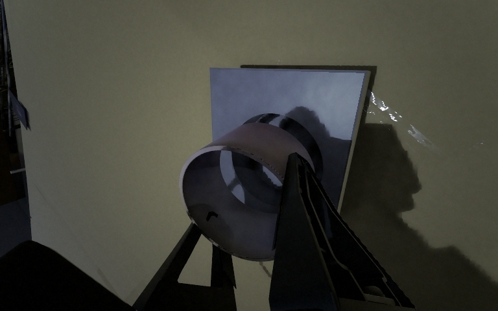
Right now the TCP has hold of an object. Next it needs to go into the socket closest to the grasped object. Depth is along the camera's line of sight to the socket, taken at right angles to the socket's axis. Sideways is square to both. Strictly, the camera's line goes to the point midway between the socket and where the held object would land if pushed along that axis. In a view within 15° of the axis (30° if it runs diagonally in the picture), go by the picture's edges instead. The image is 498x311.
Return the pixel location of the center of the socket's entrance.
[272, 163]
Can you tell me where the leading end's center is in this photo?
[261, 173]
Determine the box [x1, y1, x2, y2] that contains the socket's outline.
[231, 113, 322, 207]
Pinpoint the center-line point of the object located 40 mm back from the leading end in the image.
[239, 201]
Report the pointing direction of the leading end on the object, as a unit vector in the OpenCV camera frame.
[0.41, -0.39, 0.83]
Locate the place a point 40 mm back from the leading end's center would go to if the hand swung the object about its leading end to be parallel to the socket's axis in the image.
[232, 196]
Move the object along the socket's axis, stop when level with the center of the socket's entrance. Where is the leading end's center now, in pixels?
[269, 166]
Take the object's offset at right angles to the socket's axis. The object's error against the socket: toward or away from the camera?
Away
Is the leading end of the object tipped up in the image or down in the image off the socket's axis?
up
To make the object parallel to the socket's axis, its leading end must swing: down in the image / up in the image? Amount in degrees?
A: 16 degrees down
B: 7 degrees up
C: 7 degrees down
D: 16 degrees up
C
